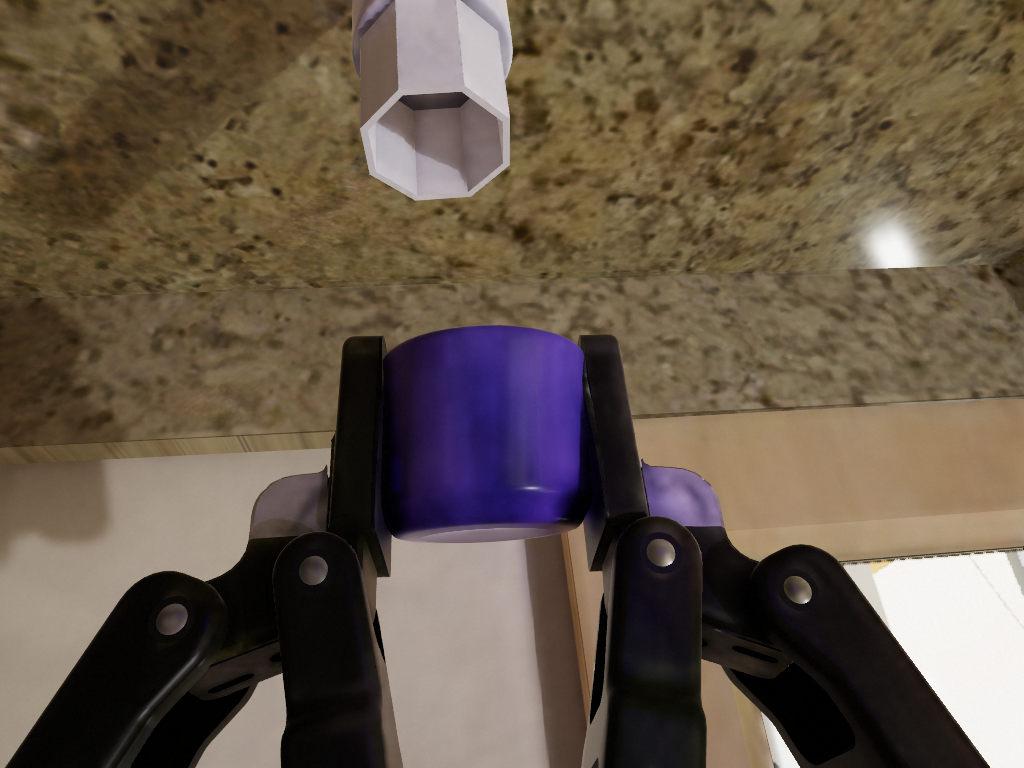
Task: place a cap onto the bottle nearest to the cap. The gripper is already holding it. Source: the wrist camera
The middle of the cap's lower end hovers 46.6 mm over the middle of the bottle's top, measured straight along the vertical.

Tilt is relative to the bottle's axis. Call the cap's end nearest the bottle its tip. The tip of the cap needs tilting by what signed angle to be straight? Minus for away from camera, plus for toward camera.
-13°
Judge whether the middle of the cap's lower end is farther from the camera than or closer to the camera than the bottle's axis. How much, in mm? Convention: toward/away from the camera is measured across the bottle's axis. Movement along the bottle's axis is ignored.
farther, 6.3 mm
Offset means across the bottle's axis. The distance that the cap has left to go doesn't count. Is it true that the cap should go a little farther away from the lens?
No
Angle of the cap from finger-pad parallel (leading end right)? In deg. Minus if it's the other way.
-1
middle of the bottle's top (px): [438, 147]
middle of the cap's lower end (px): [483, 357]
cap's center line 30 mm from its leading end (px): [490, 526]
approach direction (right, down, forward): [-0.10, -0.86, 0.49]
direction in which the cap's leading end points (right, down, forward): [-0.05, -0.96, 0.28]
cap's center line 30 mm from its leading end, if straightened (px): [498, 516]
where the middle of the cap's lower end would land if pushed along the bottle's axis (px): [466, 169]
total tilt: 14°
